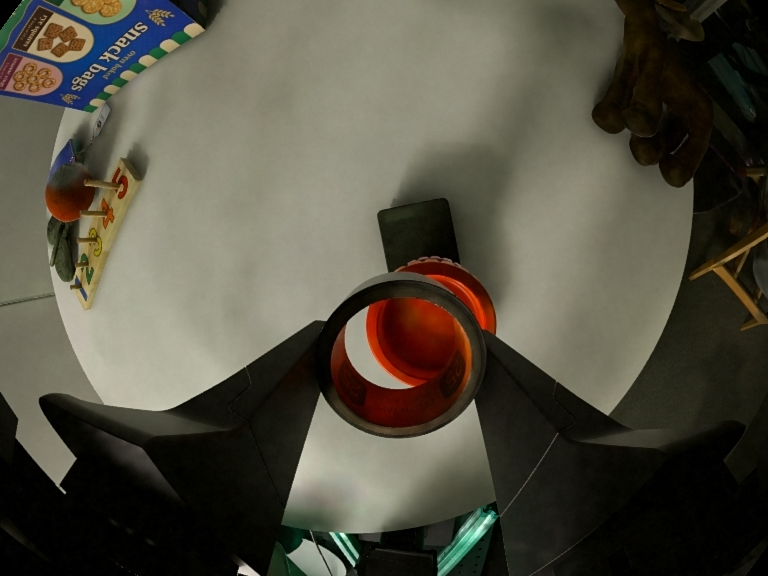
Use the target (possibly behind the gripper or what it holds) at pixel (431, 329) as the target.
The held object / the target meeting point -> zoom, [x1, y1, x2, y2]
[210, 210, 540, 540]
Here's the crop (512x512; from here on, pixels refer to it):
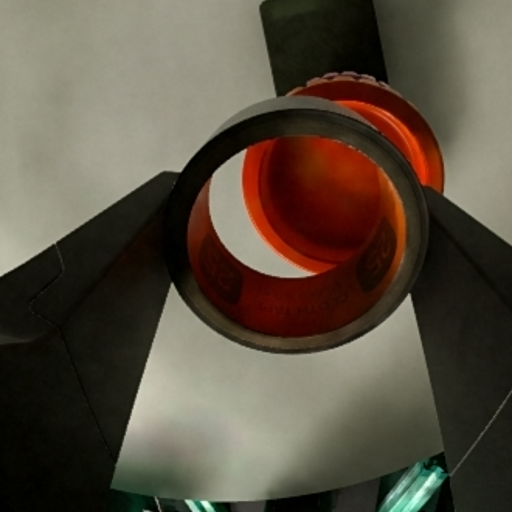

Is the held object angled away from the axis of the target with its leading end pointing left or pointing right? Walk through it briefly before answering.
Leading end at (294, 200)
20 mm back along its center line: (298, 233)
If it were straight, that would be at (283, 232)
The difference has a component of 14.3 px right
At about 5.57 px/mm, that's 14.3 / 5.57 = 2.6 mm
Its tail end leans asin(2.6 / 20) = 7° that way, so its leading end points left
Final answer: left

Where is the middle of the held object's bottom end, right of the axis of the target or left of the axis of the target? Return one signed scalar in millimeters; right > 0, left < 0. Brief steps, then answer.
Leading end at (294, 200), target at (343, 185)
Gap along the axis ≈ 11.7 mm
Pushed straight on, it lands at (299, 186)
Its miss has a component of 42.4 px left
Scale that way ≈ 4.16 px/mm
Offset = 42.4 / 4.16 = 10.2 mm
Final answer: -10.2

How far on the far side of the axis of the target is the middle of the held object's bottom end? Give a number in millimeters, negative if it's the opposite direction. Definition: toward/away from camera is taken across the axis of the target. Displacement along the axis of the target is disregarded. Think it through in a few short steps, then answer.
Leading end at (294, 200), target at (343, 185)
Gap along the axis ≈ 11.7 mm
Pushed straight on, it lands at (299, 186)
Its miss has a component of 8.9 px farther from the camera
Scale that way ≈ 4.02 px/mm
Offset = 8.9 / 4.02 = 2.2 mm
Final answer: 2.2
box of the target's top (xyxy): [241, 80, 444, 278]
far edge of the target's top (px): (324, 278)
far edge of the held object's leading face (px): (278, 294)
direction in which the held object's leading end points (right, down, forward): [0.02, -0.14, 0.99]
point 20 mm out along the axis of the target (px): (342, 211)
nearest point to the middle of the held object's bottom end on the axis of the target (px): (342, 199)
